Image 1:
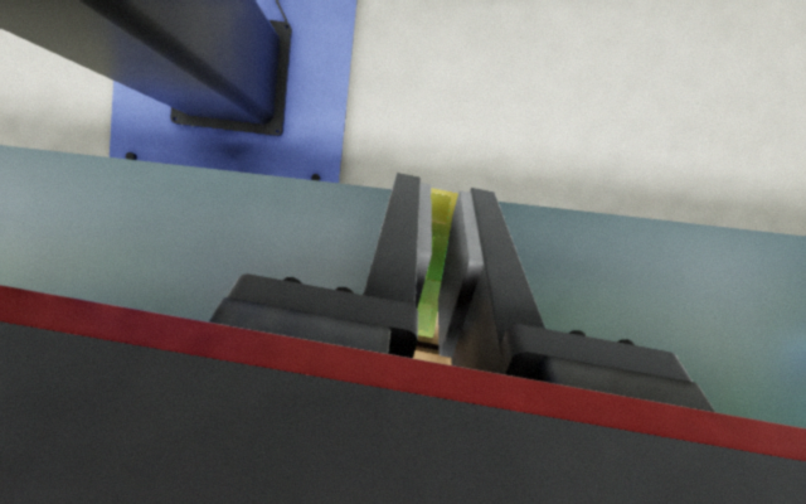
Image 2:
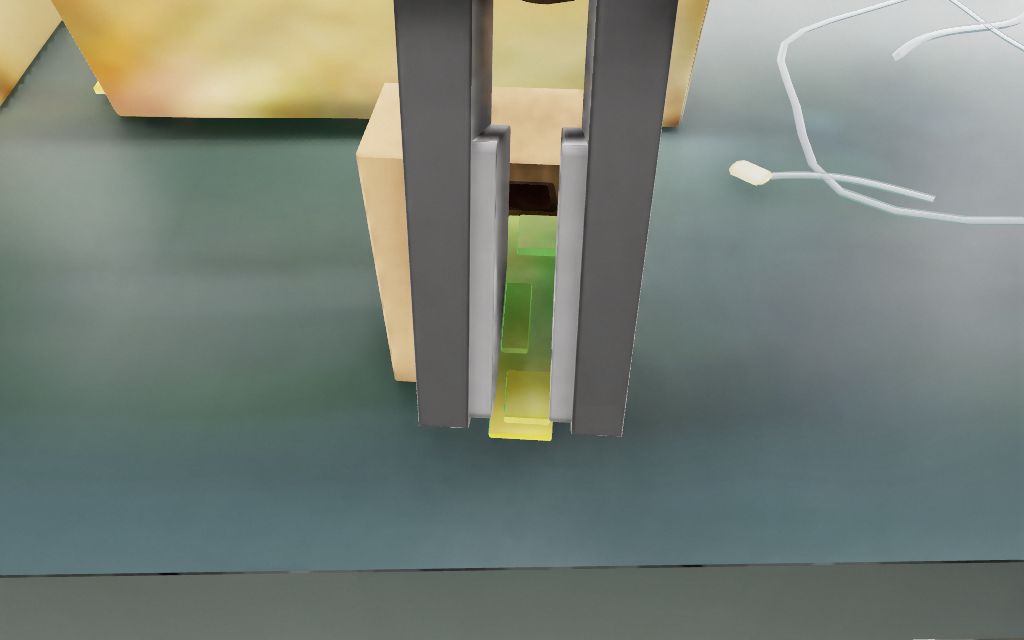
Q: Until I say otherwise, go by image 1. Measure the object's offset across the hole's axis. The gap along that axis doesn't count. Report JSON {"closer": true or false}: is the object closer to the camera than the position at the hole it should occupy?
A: {"closer": false}

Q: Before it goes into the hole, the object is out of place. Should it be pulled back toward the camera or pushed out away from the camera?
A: Pulled back

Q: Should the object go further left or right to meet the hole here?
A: right

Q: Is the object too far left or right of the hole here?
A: left

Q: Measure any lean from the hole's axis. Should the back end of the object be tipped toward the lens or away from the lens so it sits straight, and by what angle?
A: Toward the lens, 11°

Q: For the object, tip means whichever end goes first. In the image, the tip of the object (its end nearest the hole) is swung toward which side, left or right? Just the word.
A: right

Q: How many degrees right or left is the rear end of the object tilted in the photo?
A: 2° left.
